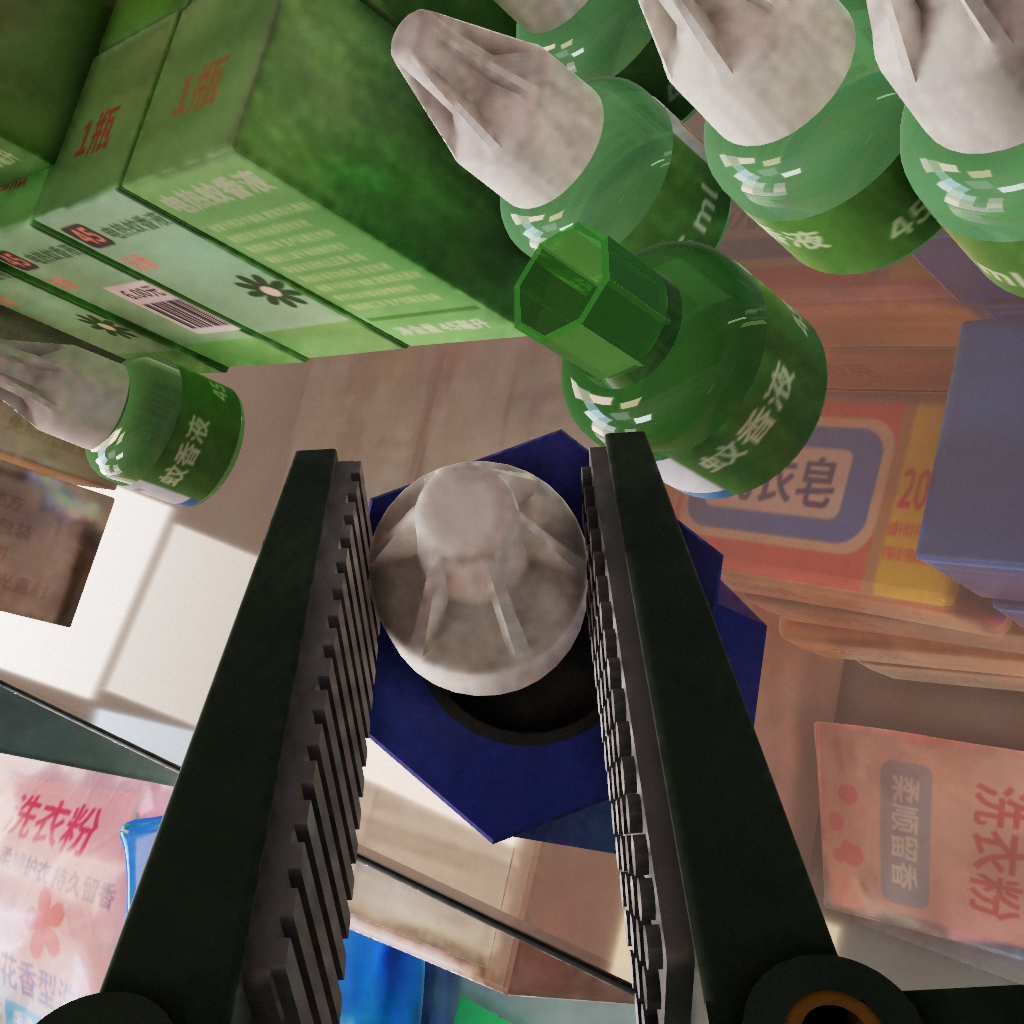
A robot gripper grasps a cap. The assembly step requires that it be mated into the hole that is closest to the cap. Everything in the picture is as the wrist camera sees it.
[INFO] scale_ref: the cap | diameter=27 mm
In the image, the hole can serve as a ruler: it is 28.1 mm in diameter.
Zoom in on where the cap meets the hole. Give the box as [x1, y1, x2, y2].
[240, 270, 810, 840]
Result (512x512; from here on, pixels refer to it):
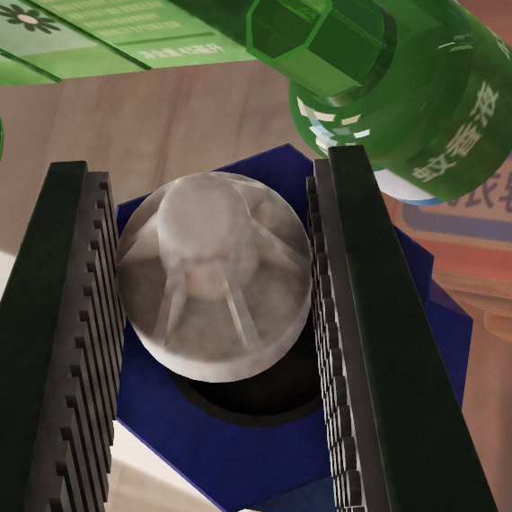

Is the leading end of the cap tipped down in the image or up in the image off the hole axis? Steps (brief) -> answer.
Leading end at [219, 290]
30 mm back along its center line: [206, 236]
If it were straight, that would be at [208, 248]
The difference has a component of 12.1 px up in the image
At about 8.29 px/mm, that's 12.1 / 8.29 = 1.5 mm
Its tail end leans asin(1.5 / 30) = 3° that way, so its leading end points down in the image
Final answer: down

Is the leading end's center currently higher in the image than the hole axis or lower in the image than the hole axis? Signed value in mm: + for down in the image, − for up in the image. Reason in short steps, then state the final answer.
Leading end at [219, 290], hole at [259, 321]
Gap along the axis ≈ 5.9 mm
Pushed straight in, it lands at [220, 296]
Its miss has a component of 24.6 px up in the image
Scale that way ≈ 6.56 px/mm
Offset = 24.6 / 6.56 = 3.8 mm
Final answer: -3.8

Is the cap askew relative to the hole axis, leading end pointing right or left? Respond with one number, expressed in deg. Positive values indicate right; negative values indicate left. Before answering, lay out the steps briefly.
Leading end at [219, 290]
30 mm back along its center line: [206, 236]
If it were straight, that would be at [208, 248]
The difference has a component of 1.9 px left
At about 8.46 px/mm, that's 1.9 / 8.46 = 0.2 mm
Its tail end leans asin(0.2 / 30) = 0° that way
Final answer: 0

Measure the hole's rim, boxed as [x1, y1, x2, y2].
[166, 230, 352, 415]

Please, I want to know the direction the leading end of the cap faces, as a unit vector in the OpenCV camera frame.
[0.02, 0.28, 0.96]

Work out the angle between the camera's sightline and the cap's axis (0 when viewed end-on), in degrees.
13°

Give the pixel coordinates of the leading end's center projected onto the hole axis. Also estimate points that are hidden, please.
[258, 315]
